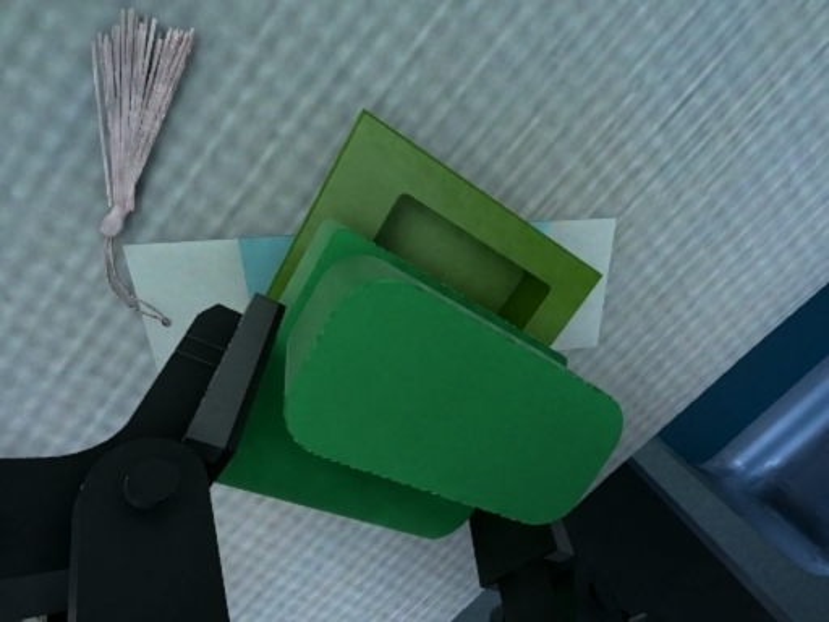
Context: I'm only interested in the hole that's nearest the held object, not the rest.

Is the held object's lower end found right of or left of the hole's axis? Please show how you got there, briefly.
Leading end at (371, 368), hole at (432, 321)
Gap along the axis ≈ 25.7 mm
Pushed straight in, it lands at (366, 333)
Its miss has a component of 66.0 px left
Scale that way ≈ 2.8 px/mm
Offset = 66.0 / 2.8 = 23.6 mm
=> left
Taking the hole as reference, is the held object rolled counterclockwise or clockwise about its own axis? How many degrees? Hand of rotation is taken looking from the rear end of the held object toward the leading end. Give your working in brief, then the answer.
Across its leading end, its midline runs from (318, 457) to (426, 274)
Matched to the hole, that would run from (320, 457) to (425, 273)
So it's rolled about 1° clockwise
=> clockwise, 1°
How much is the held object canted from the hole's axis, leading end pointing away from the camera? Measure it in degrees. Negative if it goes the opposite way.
2
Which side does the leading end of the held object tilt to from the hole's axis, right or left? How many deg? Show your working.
Leading end at (371, 368)
50 mm back along its center line: (423, 485)
If it were straight, that would be at (388, 506)
The difference has a component of 39.6 px right
At about 5.75 px/mm, that's 39.6 / 5.75 = 6.9 mm
Its rear end leans asin(6.9 / 50) = 8° that way, so its leading end points left
=> left, 8°
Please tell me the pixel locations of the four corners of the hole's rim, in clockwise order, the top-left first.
(401, 190), (553, 287), (455, 423), (305, 357)
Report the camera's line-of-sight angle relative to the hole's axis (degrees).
25°
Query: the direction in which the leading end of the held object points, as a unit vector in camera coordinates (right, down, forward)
[-0.29, -0.27, 0.92]
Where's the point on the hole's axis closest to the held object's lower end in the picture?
(450, 353)
